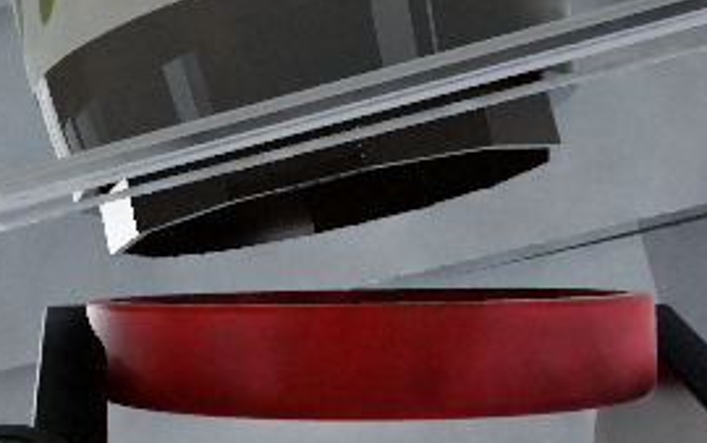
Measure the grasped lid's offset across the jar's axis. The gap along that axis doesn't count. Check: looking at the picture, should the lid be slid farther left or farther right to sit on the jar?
Farther left
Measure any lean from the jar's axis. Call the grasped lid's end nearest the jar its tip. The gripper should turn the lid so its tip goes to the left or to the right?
So the tip goes to the left.
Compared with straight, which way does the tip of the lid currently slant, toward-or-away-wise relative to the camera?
Toward the camera
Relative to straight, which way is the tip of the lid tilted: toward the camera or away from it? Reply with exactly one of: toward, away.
toward
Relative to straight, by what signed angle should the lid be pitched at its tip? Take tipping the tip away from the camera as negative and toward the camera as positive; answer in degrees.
-4°
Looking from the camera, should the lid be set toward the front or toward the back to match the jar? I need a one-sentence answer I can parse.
It should be set toward the back.
